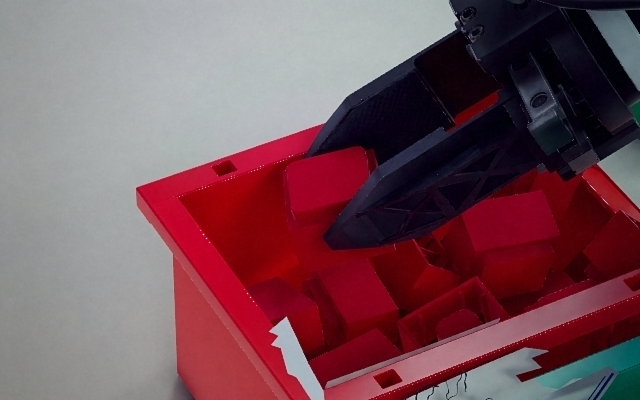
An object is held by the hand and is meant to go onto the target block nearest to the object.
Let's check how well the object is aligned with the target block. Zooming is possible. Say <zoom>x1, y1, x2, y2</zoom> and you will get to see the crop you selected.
<zoom>260, 120, 490, 350</zoom>
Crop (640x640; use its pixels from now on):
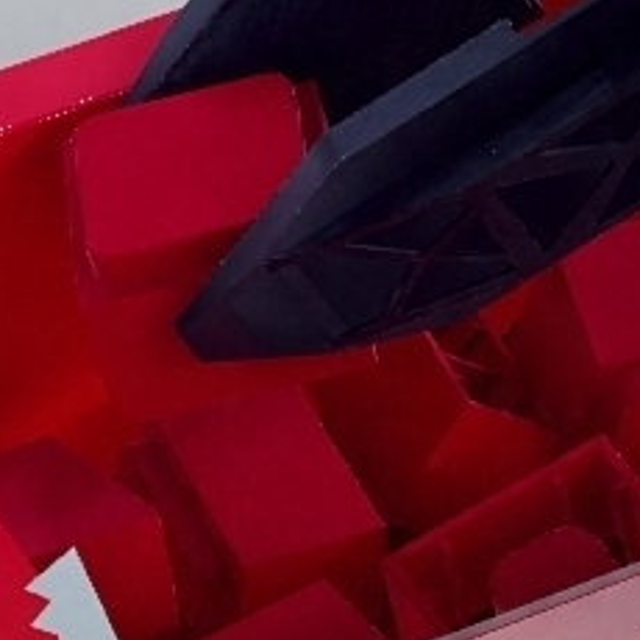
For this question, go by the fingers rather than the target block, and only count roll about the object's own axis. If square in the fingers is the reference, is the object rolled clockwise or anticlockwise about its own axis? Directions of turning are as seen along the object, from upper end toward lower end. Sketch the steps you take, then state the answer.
Across its lower end, its midline runs from (108, 342) to (363, 280)
Square in the fingers, that would run from (110, 353) to (361, 269)
So it's rolled about 8° clockwise
Answer: clockwise
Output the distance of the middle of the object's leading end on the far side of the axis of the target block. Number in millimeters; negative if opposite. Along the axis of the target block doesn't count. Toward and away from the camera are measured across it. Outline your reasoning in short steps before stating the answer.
Lower end at (235, 311), target block at (262, 463)
Gap along the axis ≈ 24.9 mm
Pushed straight on, it lands at (232, 465)
Its miss has a component of 3.1 px nearer to the camera
Scale that way ≈ 5.8 px/mm
Offset = 3.1 / 5.8 = 0.5 mm
Answer: -0.5
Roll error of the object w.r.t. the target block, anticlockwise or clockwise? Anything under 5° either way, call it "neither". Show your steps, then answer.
Across its lower end, its midline runs from (108, 342) to (363, 280)
Matched to the target block, that would run from (117, 366) to (354, 257)
So it's rolled about 17° clockwise
Answer: clockwise
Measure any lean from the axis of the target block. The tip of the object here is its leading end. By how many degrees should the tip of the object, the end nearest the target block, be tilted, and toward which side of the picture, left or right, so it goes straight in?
14° to the left
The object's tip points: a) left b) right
b
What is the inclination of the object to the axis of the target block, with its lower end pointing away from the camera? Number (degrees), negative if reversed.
-1
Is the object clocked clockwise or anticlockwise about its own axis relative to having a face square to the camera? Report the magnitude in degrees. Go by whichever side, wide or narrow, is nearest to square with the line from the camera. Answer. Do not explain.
clockwise, 6°
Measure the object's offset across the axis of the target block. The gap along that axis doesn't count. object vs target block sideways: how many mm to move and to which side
3.6 mm, right
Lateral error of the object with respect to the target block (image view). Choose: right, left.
Left
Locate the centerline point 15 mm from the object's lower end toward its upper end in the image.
(206, 216)
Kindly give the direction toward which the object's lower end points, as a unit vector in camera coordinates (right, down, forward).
[0.24, 0.74, 0.63]
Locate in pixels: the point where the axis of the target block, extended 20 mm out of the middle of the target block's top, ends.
(266, 339)
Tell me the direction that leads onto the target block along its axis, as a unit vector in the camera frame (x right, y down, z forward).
[-0.01, 0.75, 0.67]
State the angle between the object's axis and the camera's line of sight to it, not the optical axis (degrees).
50°
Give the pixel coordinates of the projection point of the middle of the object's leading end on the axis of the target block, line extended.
(267, 309)
